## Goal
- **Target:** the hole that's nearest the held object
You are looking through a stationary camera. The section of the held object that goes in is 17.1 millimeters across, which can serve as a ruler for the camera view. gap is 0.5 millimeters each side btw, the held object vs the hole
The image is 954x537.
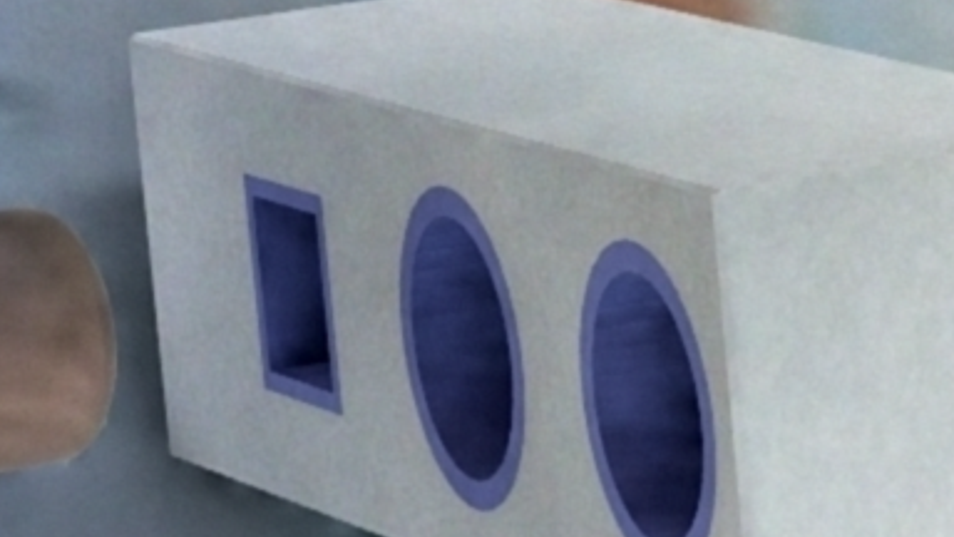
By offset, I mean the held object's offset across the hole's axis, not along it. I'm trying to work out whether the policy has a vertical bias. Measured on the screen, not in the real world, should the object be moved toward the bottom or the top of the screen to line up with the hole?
Bottom
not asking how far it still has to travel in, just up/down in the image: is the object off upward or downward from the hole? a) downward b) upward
b
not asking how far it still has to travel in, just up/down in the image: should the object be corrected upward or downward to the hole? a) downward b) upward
a
